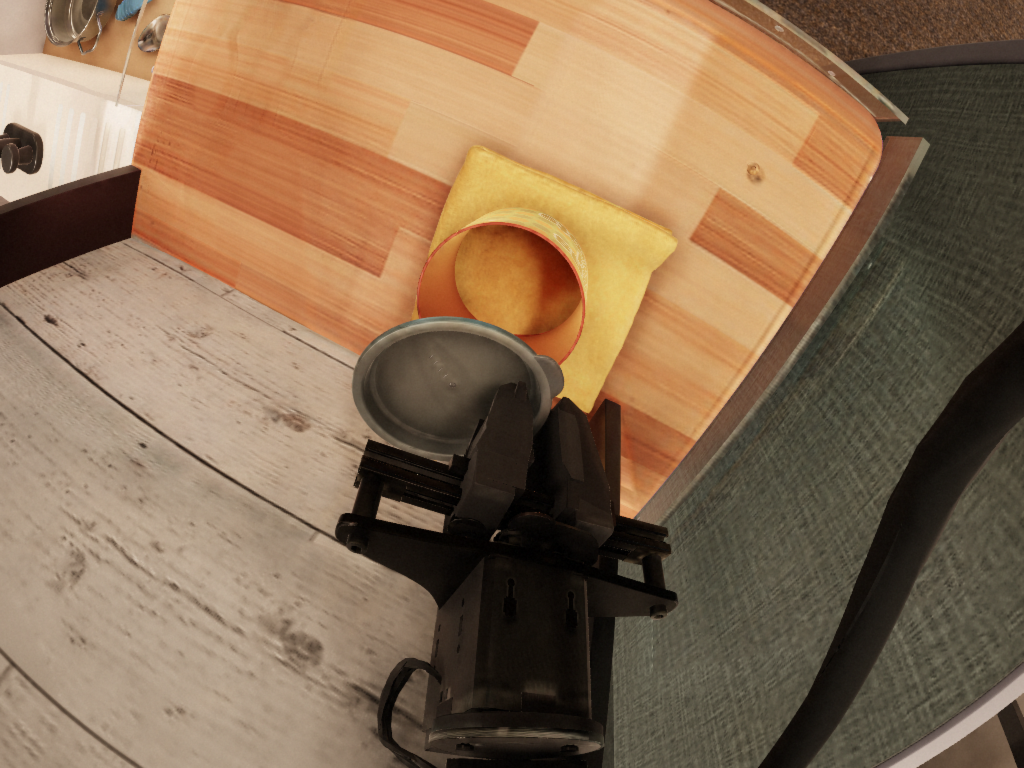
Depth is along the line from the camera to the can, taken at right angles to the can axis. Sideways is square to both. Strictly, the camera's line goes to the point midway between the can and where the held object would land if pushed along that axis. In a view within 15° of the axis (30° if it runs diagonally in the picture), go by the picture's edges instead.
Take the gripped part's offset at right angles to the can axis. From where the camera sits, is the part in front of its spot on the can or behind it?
behind

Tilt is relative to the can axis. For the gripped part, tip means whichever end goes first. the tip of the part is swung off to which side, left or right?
left

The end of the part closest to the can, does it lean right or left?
It leans left.

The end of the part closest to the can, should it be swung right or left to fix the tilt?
It should be swung right.

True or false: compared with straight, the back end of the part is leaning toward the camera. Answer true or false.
false
